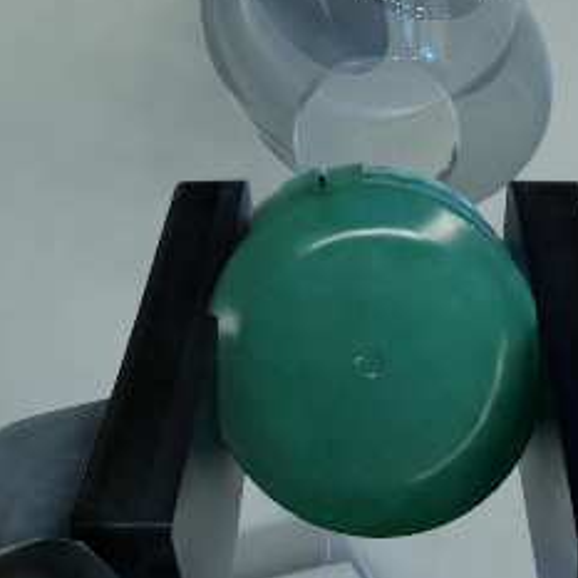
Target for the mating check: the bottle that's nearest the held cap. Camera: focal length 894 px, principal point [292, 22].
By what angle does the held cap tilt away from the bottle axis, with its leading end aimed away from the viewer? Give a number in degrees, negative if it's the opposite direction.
28
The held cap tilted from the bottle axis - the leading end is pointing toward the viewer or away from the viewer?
Away
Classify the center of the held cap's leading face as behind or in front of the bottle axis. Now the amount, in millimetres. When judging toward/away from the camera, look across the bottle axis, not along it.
0 mm
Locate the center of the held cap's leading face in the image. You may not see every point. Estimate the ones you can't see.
[375, 307]
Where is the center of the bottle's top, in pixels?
[375, 129]
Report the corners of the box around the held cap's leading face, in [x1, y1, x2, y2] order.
[235, 164, 519, 456]
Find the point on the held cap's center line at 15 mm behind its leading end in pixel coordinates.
[372, 342]
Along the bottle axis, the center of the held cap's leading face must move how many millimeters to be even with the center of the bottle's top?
39 mm
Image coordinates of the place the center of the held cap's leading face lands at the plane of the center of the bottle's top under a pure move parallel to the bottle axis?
[377, 129]
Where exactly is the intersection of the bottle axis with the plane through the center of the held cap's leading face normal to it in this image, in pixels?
[373, 307]
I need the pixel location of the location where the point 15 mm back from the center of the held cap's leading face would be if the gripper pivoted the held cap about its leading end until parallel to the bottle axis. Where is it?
[373, 419]
